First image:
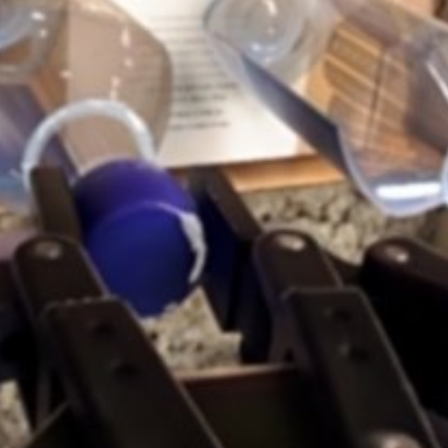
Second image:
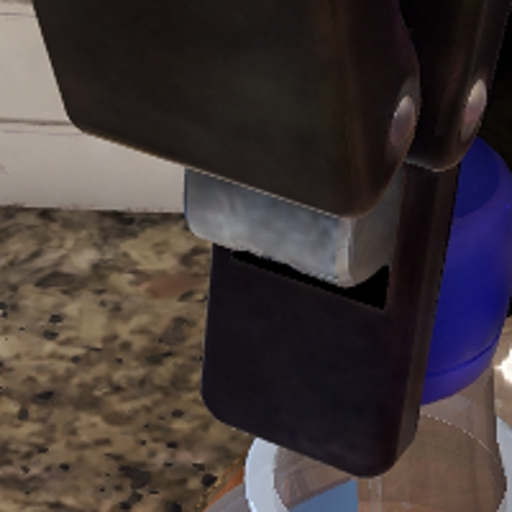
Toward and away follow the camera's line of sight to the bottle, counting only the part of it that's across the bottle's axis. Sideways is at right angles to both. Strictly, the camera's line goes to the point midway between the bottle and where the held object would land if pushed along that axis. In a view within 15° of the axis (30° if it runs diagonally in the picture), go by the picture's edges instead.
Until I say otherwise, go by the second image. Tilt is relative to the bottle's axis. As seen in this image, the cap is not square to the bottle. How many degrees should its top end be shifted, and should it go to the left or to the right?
7 degrees, to the left
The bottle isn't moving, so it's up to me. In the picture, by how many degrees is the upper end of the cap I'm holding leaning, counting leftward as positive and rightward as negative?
-7°
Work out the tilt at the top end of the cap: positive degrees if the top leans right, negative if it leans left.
+7°
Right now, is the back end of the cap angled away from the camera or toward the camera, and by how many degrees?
Away from the camera, 4 degrees
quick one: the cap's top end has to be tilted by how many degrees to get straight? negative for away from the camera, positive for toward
+4°
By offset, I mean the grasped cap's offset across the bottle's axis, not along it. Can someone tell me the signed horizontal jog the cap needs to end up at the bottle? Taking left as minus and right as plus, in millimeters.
+2.9 mm
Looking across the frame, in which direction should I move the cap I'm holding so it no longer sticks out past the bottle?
To the right.
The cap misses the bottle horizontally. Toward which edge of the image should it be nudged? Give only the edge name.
right
